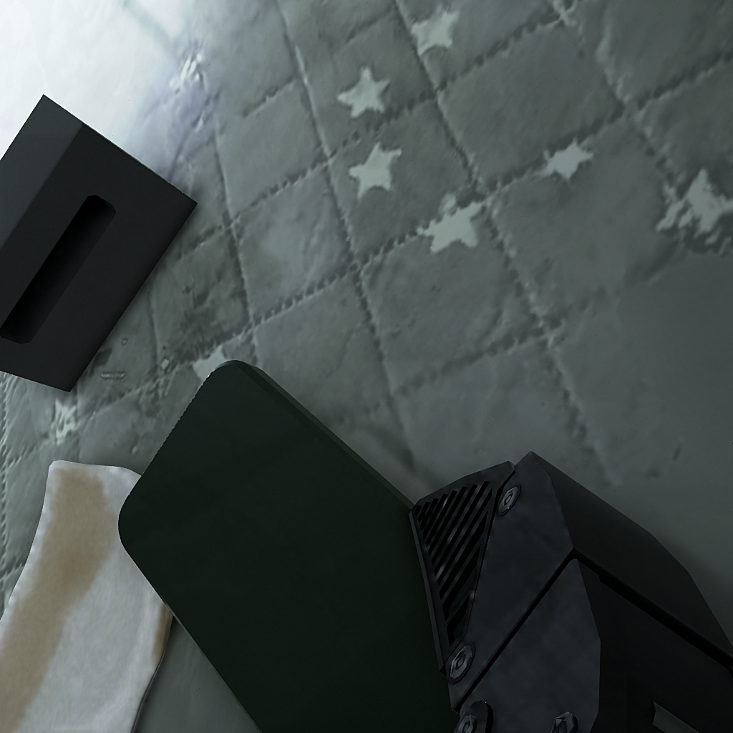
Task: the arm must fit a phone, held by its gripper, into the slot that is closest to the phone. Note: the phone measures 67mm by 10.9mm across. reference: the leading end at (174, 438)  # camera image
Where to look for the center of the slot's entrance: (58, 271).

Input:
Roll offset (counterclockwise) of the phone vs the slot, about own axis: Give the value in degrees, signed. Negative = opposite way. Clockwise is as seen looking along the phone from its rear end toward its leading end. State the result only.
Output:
2
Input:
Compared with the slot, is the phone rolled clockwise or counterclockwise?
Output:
Counterclockwise
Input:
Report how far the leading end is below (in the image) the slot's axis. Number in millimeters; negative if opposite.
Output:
4.1
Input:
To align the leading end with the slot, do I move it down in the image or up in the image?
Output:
Up
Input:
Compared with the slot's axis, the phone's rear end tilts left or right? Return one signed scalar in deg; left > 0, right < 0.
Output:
-4
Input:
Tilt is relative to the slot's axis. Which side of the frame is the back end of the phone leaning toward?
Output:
Right
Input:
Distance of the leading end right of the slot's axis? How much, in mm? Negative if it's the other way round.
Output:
-4.8
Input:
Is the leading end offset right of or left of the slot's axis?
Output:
Left
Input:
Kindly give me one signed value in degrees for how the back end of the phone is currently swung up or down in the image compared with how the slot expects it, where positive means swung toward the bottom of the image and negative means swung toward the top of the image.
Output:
+4°
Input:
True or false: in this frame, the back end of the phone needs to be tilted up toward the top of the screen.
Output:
True
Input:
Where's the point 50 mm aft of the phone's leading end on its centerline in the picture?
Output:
(273, 547)
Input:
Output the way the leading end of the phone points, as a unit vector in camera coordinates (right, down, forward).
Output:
[-0.68, -0.52, 0.51]
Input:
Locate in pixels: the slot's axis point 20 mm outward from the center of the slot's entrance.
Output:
(75, 292)
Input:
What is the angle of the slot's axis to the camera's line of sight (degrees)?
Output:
30°
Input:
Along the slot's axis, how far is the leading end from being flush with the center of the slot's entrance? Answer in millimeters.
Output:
113.5 mm
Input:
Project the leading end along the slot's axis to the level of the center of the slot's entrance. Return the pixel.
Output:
(49, 283)
